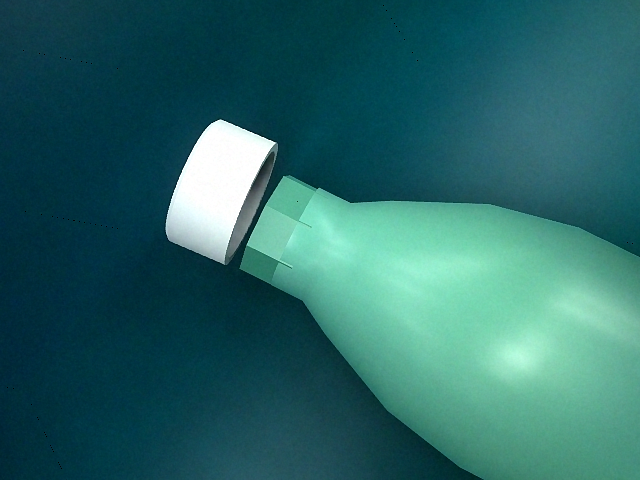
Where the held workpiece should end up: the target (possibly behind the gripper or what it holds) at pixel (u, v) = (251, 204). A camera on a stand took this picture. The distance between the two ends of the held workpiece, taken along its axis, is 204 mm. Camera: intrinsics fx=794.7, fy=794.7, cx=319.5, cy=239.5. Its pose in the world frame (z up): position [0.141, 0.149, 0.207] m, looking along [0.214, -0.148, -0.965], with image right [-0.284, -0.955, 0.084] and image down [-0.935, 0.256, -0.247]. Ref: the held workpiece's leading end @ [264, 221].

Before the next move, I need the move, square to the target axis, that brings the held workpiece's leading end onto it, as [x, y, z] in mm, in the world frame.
[1.8, -1.4, 0.9]
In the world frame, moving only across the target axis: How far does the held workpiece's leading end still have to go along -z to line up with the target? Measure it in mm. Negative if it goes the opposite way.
-0.9
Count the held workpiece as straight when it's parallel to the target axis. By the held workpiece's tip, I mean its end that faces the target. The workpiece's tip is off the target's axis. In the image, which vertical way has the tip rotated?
Up
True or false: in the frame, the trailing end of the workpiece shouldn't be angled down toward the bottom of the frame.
True
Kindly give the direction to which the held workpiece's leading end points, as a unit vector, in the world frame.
[0.68, 0.73, -0.01]
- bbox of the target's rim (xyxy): [228, 151, 274, 257]
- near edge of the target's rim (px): [245, 200]
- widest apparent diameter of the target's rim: 115 px
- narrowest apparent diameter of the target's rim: 13 px
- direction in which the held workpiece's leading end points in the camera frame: [-0.90, -0.44, 0.05]
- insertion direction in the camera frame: [-0.92, -0.39, 0.02]
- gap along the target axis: 4.3 mm
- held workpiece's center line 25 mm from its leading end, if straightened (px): [364, 263]
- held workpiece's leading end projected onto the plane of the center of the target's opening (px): [247, 214]
